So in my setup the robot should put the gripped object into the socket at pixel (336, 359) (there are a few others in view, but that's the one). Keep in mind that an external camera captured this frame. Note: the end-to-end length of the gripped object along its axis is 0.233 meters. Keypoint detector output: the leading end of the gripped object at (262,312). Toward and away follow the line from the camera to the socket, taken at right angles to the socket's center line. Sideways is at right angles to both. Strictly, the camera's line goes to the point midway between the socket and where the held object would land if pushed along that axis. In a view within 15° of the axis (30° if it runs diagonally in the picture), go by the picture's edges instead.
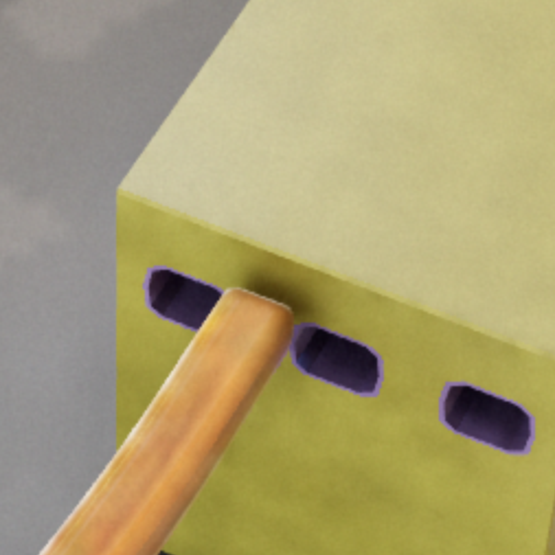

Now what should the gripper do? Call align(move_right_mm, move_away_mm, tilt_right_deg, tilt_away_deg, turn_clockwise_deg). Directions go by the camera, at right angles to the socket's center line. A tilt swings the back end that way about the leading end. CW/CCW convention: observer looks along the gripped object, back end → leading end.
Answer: align(10.4, 3.7, 1, 6, 0)

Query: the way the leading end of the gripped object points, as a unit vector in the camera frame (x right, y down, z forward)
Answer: [0.38, -0.62, 0.69]

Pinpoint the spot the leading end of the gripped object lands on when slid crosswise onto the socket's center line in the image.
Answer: (327,374)

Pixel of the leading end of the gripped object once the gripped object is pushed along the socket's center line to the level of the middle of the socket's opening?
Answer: (271,297)

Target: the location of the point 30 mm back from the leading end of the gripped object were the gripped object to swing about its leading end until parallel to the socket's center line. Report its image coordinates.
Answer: (146,493)

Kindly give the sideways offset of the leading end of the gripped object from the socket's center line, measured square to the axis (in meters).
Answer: 0.011 m
